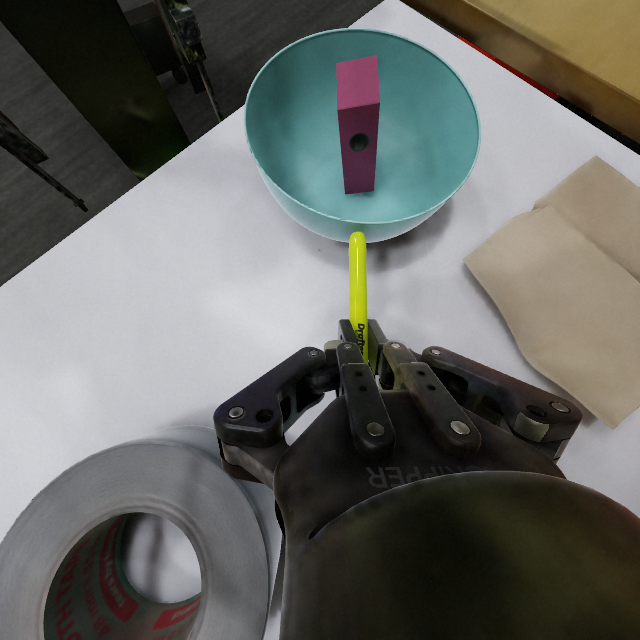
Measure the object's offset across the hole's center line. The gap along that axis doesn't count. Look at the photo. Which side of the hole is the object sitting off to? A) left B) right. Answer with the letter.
A

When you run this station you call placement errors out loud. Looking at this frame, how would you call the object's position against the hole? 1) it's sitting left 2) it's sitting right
1

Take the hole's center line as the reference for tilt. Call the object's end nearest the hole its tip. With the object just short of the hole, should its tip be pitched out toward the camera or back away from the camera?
Back away from the camera
